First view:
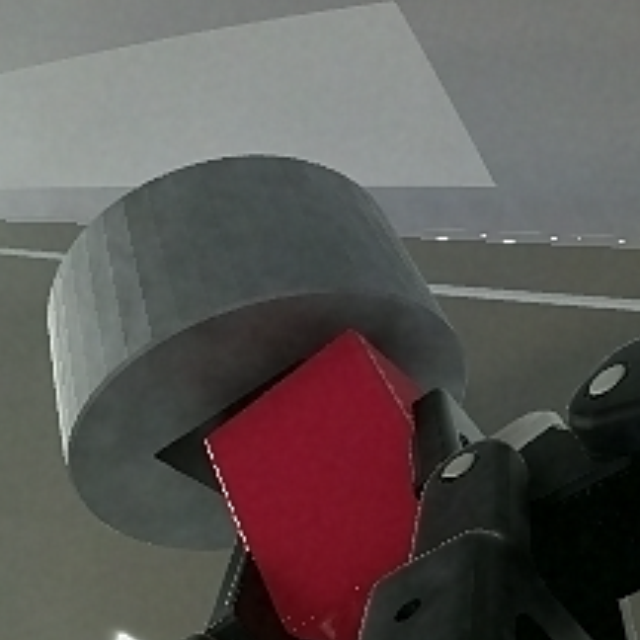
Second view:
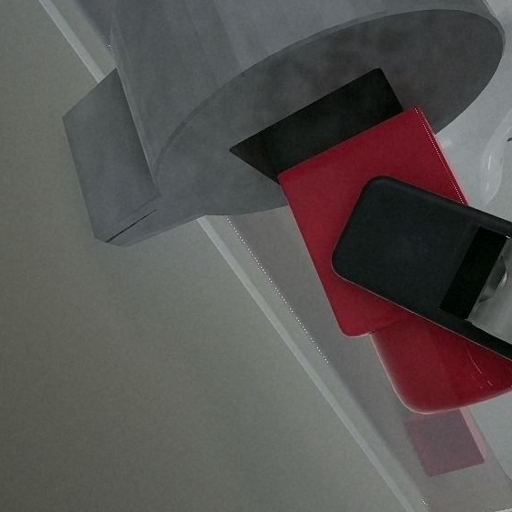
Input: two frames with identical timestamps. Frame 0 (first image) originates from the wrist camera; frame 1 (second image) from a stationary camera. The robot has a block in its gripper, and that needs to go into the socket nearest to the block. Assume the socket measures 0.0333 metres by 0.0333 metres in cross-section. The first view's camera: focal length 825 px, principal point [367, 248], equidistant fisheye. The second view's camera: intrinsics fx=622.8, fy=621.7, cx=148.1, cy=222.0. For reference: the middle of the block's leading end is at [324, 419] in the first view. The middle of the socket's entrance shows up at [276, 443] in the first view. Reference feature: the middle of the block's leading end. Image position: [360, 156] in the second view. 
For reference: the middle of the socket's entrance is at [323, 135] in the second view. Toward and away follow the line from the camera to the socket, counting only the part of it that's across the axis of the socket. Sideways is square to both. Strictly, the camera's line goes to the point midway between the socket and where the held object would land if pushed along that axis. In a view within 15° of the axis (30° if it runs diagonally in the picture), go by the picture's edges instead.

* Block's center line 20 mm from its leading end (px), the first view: [370, 509]
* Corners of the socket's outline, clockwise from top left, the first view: [151, 456], [302, 357], [390, 430], [255, 512]
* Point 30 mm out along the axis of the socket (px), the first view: [327, 583]
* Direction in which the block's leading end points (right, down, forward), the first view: [-0.40, -0.61, 0.68]
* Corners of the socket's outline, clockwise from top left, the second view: [226, 149], [379, 65], [410, 122], [281, 186]
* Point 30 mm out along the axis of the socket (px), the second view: [379, 258]
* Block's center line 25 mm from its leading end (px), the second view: [406, 256]
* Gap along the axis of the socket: 4.0 mm
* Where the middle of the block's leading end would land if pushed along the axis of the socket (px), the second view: [353, 142]
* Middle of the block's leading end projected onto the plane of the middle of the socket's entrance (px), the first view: [317, 402]

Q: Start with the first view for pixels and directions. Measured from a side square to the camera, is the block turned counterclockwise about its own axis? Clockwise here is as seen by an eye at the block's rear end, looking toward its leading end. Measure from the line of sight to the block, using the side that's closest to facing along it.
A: Yes

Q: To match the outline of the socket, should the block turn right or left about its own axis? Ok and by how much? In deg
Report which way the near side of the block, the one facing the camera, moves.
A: Right, 1°

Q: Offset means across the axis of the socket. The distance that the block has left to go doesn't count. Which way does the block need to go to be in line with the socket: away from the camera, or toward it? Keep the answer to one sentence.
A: It needs to go away from the camera.

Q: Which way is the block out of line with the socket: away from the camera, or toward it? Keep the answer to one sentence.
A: It is out of line toward the camera.

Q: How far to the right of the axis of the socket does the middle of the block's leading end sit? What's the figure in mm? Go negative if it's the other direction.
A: 9.6

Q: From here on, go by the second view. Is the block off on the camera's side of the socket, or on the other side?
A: the other side
